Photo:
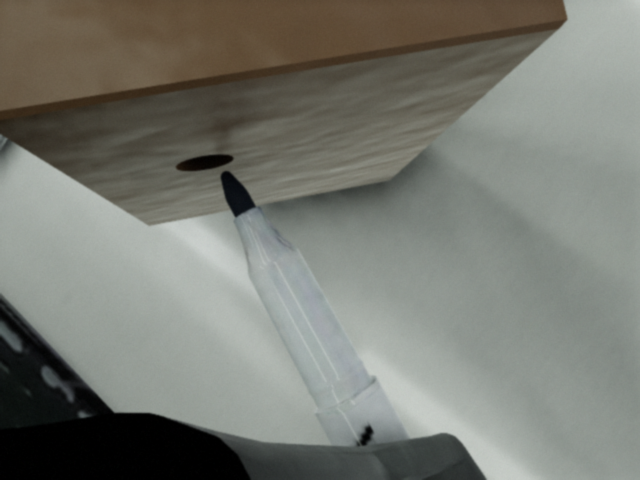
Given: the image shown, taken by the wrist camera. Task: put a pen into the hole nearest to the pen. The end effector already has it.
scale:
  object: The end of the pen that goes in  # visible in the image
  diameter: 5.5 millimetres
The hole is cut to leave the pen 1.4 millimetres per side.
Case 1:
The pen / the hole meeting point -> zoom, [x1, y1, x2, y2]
[110, 80, 400, 370]
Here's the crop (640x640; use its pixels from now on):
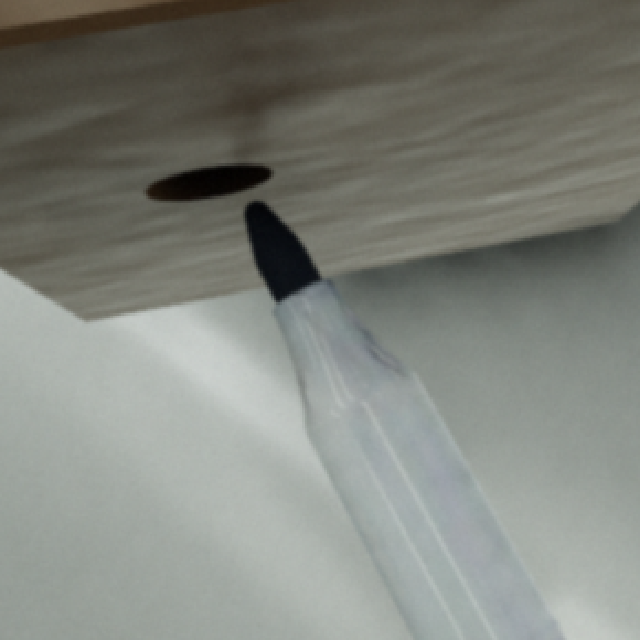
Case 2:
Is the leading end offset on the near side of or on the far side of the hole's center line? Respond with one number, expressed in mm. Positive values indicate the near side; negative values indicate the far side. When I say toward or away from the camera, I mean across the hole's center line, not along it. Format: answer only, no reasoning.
0.3
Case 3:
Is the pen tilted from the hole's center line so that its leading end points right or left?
Left
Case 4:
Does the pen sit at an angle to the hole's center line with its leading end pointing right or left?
Left
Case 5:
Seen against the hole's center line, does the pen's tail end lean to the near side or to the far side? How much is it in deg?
2.6 degrees to the near side
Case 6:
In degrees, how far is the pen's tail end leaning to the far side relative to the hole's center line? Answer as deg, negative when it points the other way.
-2.6
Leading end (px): x=251, y=202
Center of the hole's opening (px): x=209, y=183
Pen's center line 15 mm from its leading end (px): x=361, y=404
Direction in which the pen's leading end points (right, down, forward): [-0.48, -0.87, 0.07]
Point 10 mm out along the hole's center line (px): x=239, y=333
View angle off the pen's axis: 75.7 degrees
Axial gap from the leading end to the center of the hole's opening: 1.8 mm
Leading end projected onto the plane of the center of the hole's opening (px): x=245, y=176
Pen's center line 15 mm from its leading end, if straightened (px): x=295, y=429
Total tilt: 17.2 degrees
